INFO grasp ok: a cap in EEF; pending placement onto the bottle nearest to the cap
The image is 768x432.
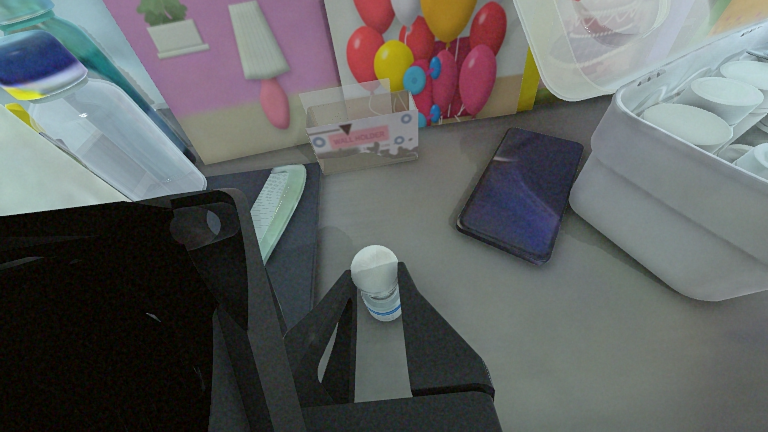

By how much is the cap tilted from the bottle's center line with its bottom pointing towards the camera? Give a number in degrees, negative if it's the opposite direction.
-8
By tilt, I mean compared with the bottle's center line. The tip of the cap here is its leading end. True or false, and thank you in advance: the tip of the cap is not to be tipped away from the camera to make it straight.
True
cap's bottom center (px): [377, 273]
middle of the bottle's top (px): [380, 283]
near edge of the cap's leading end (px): [385, 295]
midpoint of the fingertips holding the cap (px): [376, 273]
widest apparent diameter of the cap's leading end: 48 px
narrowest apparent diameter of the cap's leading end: 45 px
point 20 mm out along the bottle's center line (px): [376, 271]
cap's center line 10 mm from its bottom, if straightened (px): [375, 265]
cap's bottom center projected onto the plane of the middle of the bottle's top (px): [380, 283]
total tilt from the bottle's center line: 9°
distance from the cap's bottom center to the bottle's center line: 0 mm
